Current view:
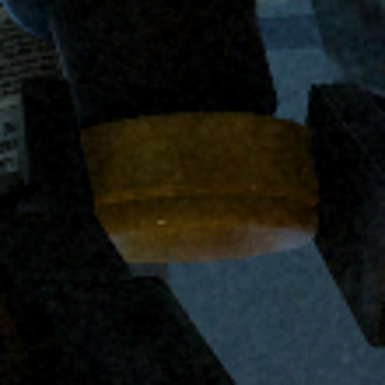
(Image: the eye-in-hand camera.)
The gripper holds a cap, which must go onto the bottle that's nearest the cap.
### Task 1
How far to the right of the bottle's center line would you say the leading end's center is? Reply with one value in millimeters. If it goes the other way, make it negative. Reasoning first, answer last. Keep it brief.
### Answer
Leading end at (178, 147), bottle at (176, 124)
Gap along the axis ≈ 3.7 mm
Pushed straight on, it lands at (173, 125)
Its miss has a component of 2.3 px to the left
Scale that way ≈ 6.55 px/mm
Offset = 2.3 / 6.55 = 0.4 mm
Answer: -0.4
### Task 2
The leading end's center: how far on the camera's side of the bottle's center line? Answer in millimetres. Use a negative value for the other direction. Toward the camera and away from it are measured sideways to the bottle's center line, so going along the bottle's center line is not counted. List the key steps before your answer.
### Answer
Leading end at (178, 147), bottle at (176, 124)
Gap along the axis ≈ 3.7 mm
Pushed straight on, it lands at (173, 125)
Its miss has a component of 0.2 px further from the camera
Scale that way ≈ 2.24 px/mm
Offset = 0.2 / 2.24 = 0.1 mm
Answer: -0.1
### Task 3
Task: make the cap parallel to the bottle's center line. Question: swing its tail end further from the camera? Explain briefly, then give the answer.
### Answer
If it were straight, the cap would be seen about 71° from end-on
It's seen about 77° from end-on
Its tail end leans 77 - 71 = 6° further from the camera, so its leading end points nearer to the camera
Answer: No
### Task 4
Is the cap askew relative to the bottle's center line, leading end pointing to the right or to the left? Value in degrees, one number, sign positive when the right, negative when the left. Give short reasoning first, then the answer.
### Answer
Leading end at (178, 147)
10 mm back along its center line: (183, 211)
If it were straight, that would be at (191, 209)
The difference has a component of 8.0 px to the left
At about 6.74 px/mm, that's 8.0 / 6.74 = 1.2 mm
Its tail end leans asin(1.2 / 10) = 7° that way, so its leading end points to the right
Answer: +7
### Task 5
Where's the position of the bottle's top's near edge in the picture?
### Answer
(168, 86)
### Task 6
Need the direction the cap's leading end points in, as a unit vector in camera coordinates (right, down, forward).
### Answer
[-0.03, -0.96, 0.29]
